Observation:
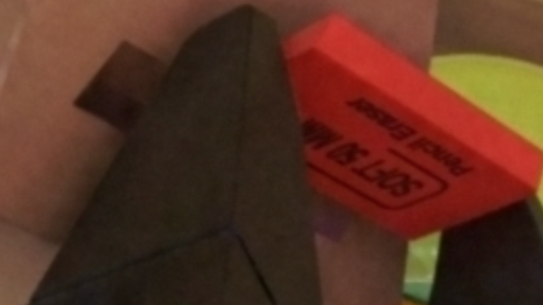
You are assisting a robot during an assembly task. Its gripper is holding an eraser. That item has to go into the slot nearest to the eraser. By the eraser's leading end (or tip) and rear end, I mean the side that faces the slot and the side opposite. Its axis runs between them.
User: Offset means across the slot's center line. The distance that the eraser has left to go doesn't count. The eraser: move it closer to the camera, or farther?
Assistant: Closer
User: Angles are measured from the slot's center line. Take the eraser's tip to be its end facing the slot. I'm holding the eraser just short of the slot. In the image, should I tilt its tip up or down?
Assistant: Up
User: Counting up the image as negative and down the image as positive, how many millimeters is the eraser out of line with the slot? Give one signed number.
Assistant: +4.0 mm
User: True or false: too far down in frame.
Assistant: True
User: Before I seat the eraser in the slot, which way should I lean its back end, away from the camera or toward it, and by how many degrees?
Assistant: Toward the camera, by 5.6 degrees.
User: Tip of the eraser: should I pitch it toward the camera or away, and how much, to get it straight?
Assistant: Away, 5.6°
